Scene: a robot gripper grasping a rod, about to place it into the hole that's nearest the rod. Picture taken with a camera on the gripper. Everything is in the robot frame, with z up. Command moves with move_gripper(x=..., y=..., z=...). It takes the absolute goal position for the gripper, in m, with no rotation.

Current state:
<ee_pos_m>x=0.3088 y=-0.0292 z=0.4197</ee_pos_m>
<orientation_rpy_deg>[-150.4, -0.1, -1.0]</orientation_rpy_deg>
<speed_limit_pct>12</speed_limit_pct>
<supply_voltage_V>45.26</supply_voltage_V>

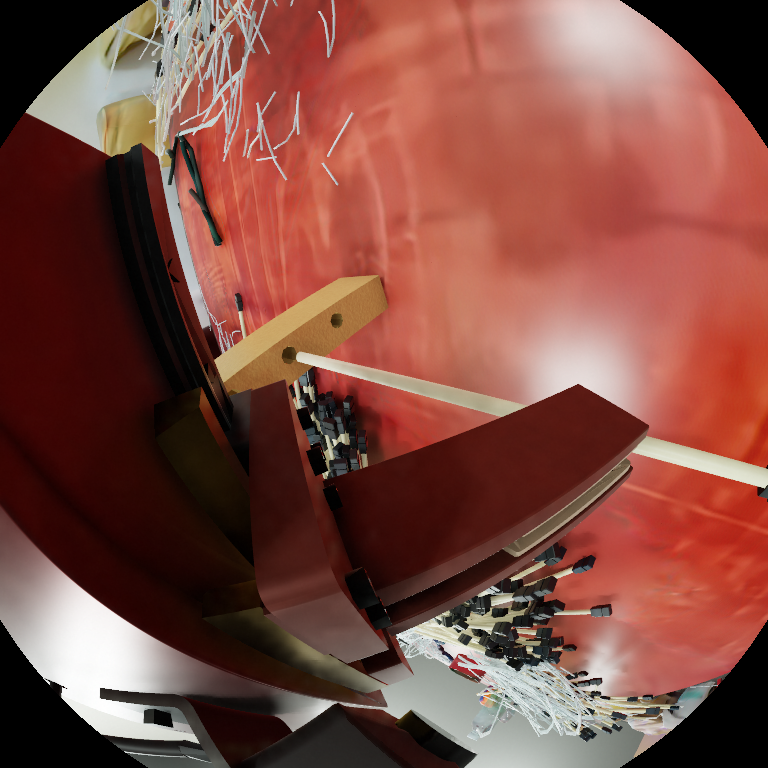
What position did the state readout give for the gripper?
x=0.3088 y=-0.0292 z=0.4197
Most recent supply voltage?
45.26 V
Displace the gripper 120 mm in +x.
move_gripper(x=0.4288, y=-0.0292, z=0.4197)
